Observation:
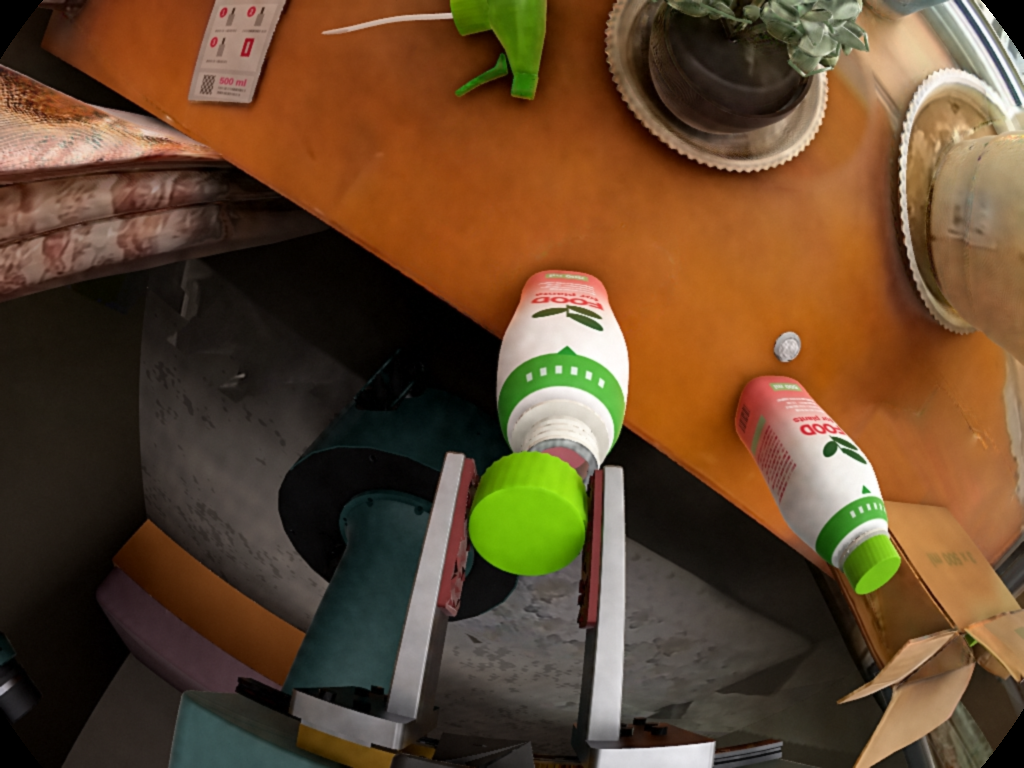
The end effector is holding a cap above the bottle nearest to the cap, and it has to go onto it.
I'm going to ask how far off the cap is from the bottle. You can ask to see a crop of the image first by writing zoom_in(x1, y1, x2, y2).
zoom_in(430, 370, 630, 570)
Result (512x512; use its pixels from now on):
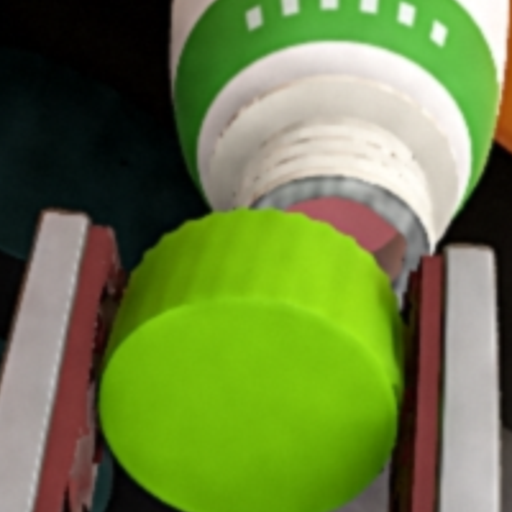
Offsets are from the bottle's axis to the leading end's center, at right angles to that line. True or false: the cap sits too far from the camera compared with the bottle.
False
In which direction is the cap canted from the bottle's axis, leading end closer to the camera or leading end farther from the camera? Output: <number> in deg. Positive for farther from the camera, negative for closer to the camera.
+8
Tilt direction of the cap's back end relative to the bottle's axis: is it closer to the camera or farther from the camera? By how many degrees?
closer, 8°
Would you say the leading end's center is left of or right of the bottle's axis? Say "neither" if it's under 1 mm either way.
left
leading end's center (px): (260, 331)
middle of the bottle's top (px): (330, 258)
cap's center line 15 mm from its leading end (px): (247, 415)
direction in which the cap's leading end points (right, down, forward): [0.13, -0.32, 0.94]
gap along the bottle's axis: 17 mm
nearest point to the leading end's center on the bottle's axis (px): (325, 352)
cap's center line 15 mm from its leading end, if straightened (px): (248, 430)
